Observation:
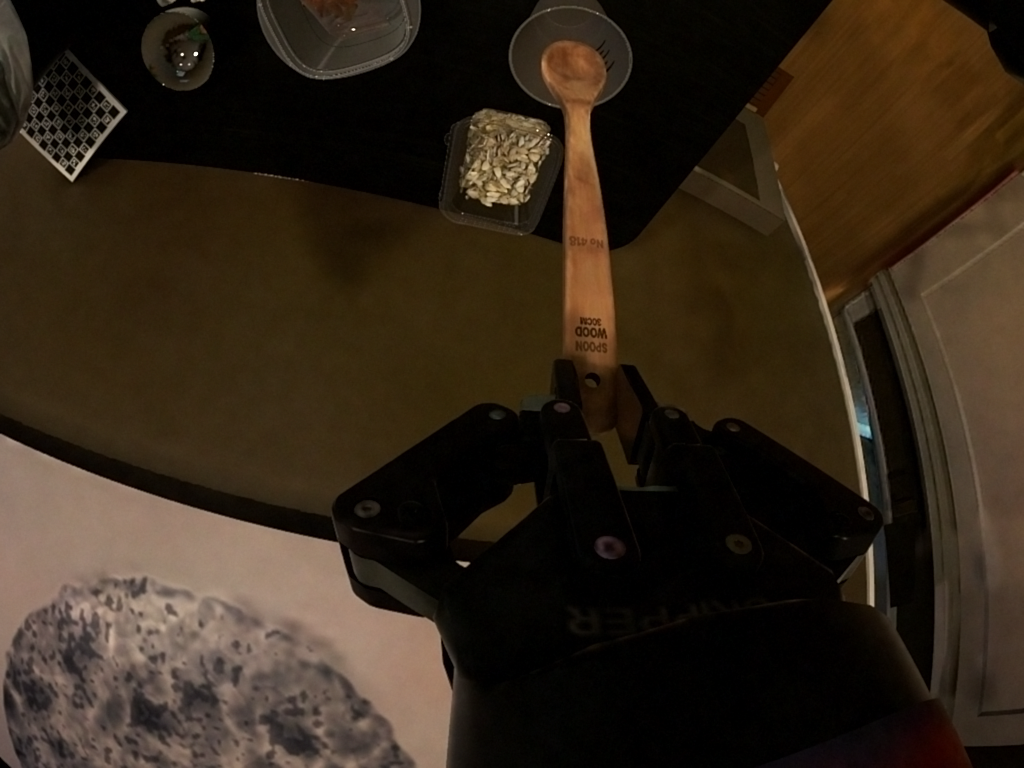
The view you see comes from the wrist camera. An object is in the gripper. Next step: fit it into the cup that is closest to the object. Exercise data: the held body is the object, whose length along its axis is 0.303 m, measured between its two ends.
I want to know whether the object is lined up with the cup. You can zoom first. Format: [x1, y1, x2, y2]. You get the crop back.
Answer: [480, 0, 710, 230]
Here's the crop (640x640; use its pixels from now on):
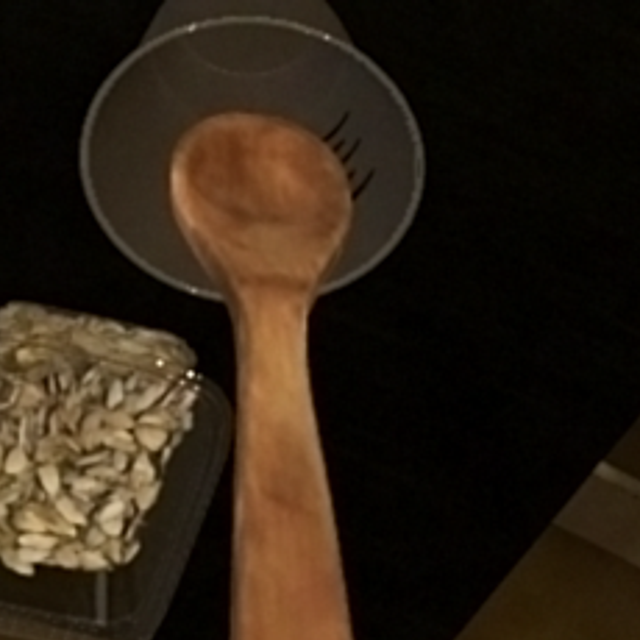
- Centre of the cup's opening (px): (252, 168)
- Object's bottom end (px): (254, 122)
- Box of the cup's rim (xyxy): [88, 24, 416, 299]
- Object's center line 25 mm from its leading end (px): (258, 158)
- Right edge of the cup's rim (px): (417, 172)
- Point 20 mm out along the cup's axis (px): (253, 194)
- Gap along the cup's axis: 1.7 mm
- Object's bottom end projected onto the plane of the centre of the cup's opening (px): (254, 120)
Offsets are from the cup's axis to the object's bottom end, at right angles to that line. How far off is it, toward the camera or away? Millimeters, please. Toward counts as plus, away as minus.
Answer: +16.1 mm
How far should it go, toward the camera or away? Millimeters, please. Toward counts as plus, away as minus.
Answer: -16.1 mm
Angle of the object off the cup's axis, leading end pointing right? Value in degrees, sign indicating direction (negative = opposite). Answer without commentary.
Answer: -1
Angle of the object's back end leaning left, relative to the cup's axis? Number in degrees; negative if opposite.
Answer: -1
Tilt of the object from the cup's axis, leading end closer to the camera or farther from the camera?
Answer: Closer
